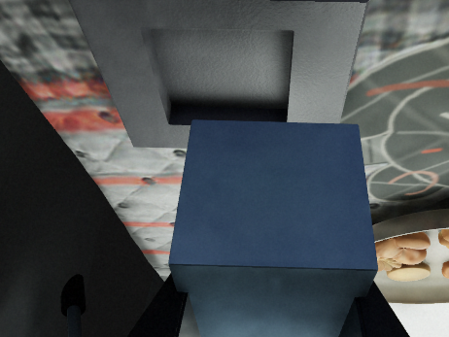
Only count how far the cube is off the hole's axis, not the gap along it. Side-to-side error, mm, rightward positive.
23.4 mm
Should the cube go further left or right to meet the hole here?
left
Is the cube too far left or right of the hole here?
right
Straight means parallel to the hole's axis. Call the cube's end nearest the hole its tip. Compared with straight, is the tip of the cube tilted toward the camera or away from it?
The tip is tilted 10° away from the camera.
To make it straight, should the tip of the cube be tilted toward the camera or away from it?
The tip should be tilted 10° toward the camera.
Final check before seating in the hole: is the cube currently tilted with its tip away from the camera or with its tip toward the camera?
It is tilted with its tip 10° away from the camera.
